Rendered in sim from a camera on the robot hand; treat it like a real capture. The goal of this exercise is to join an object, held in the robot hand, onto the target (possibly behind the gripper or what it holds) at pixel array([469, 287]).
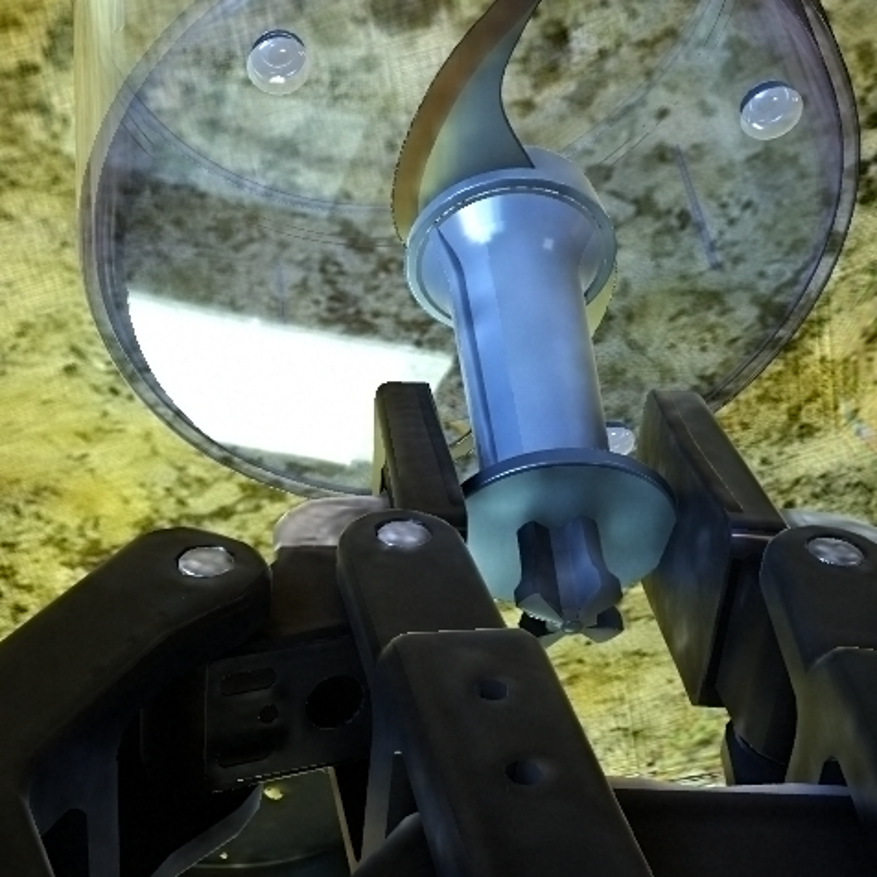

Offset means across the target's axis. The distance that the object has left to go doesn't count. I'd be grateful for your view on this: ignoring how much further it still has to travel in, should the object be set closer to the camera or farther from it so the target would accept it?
farther

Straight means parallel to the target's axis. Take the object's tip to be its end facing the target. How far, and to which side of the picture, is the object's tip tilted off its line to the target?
3° to the right

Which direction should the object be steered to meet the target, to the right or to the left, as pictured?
It should be steered to the left.

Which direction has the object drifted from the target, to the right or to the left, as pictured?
It has drifted to the right.

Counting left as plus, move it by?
7.0 mm
